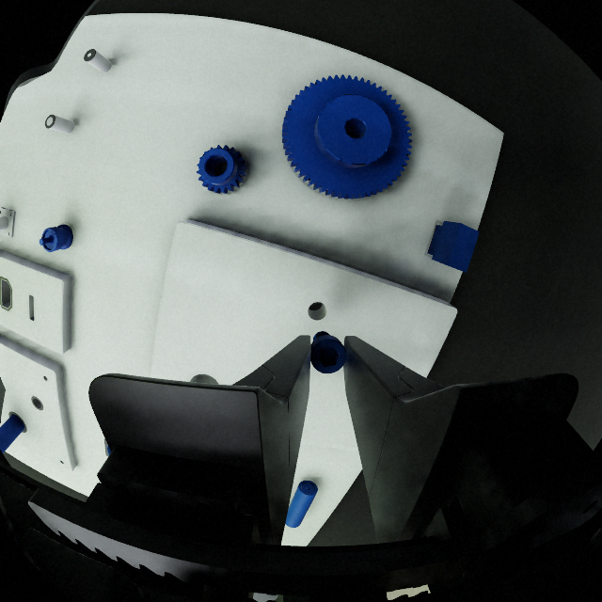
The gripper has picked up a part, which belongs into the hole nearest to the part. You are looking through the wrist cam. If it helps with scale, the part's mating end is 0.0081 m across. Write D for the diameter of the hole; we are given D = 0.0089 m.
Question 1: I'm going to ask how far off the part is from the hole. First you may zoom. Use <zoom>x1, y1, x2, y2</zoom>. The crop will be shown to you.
<zoom>270, 270, 380, 380</zoom>
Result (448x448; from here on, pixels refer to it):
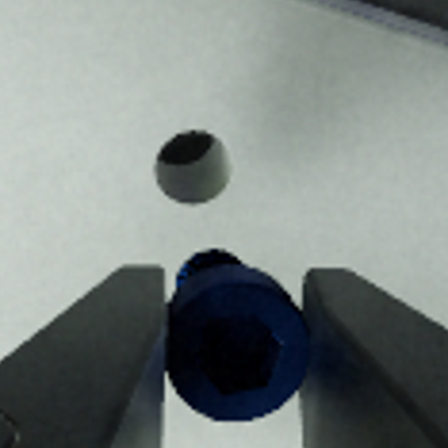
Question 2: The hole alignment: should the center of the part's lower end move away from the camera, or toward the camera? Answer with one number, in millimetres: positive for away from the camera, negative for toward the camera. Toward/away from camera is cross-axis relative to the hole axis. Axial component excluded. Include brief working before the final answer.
Leading end at (212, 285), hole at (194, 168)
Gap along the axis ≈ 15.8 mm
Pushed straight in, it lands at (193, 229)
Its miss has a component of 57.8 px away from the camera
Scale that way ≈ 7.86 px/mm
Offset = 57.8 / 7.86 = 7.4 mm
Final answer: -7.4
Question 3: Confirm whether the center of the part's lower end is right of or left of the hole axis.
left
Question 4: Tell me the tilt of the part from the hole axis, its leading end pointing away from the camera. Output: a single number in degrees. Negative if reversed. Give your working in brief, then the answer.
Leading end at (212, 285)
20 mm back along its center line: (229, 330)
If it were straight, that would be at (241, 374)
The difference has a component of 43.3 px toward the camera
At about 9.42 px/mm, that's 43.3 / 9.42 = 4.6 mm
Its rear end leans asin(4.6 / 20) = 13° that way, so its leading end points away from the camera
Final answer: 13
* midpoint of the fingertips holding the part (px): (229, 323)
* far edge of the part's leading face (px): (224, 319)
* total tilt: 13°
